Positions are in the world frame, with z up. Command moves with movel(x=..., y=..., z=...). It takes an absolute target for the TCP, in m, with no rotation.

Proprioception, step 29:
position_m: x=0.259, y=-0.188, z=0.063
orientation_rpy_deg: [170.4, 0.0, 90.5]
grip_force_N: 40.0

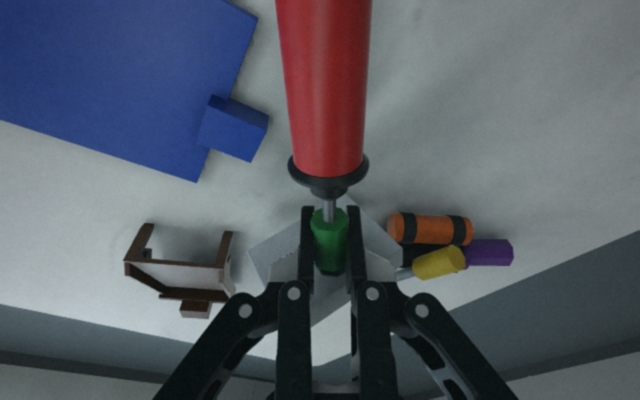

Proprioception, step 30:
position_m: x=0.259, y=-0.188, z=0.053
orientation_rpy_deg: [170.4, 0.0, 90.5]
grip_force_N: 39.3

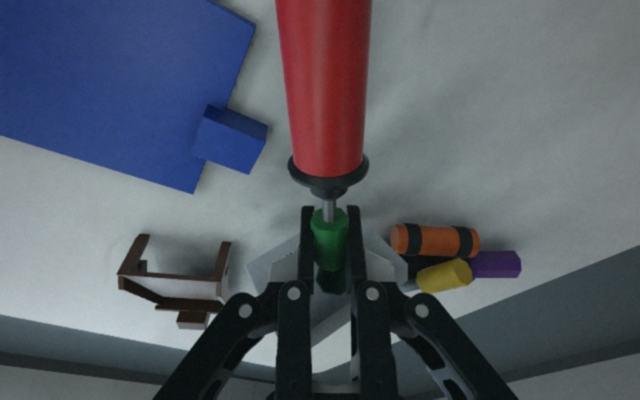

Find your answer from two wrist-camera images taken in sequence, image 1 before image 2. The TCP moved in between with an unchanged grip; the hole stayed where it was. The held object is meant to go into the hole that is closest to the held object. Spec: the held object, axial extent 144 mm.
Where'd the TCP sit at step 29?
x=0.259, y=-0.188, z=0.063
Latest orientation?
[170.4, 0.0, 90.5]
